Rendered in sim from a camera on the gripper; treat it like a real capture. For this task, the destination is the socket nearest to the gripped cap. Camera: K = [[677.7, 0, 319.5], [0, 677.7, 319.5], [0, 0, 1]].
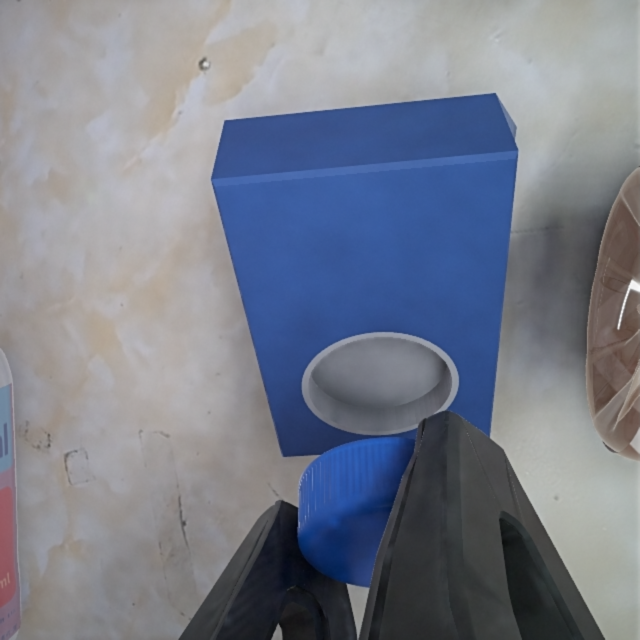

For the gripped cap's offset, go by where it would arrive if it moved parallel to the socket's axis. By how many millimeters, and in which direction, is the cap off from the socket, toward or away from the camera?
11.2 mm toward the camera
